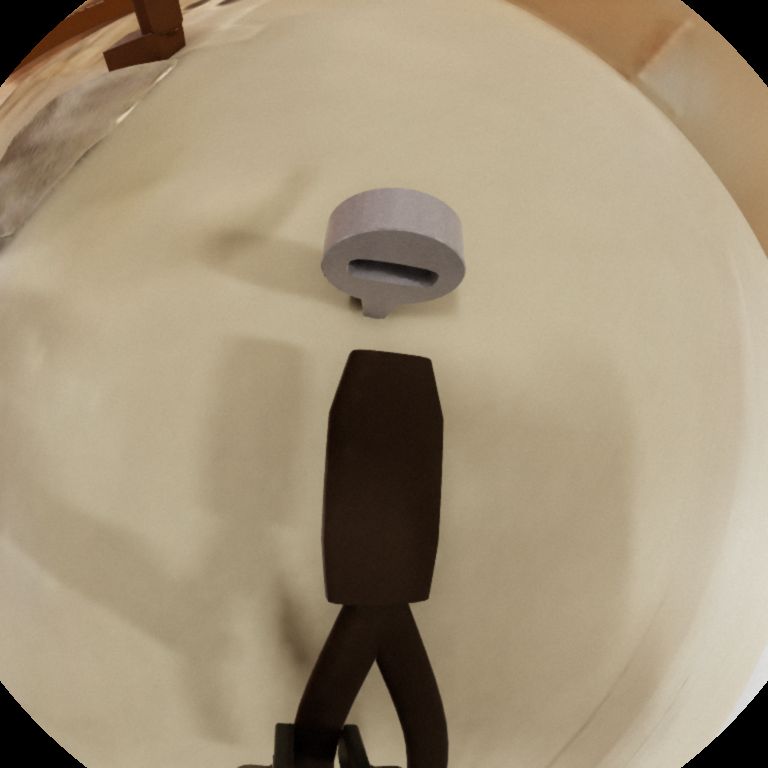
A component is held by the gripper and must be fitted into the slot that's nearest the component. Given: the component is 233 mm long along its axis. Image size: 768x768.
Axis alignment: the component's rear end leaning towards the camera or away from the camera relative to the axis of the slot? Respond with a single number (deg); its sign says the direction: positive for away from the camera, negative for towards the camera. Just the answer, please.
-1
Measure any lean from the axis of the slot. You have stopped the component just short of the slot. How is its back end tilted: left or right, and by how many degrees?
Right, 2°
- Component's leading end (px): (389, 357)
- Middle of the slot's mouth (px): (393, 273)
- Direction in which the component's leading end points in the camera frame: [0.02, -0.97, 0.24]
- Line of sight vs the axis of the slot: 59°
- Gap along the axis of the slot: 32.9 mm
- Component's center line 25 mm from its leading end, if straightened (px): (385, 431)
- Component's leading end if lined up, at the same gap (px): (389, 357)
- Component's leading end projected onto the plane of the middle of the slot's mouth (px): (393, 274)
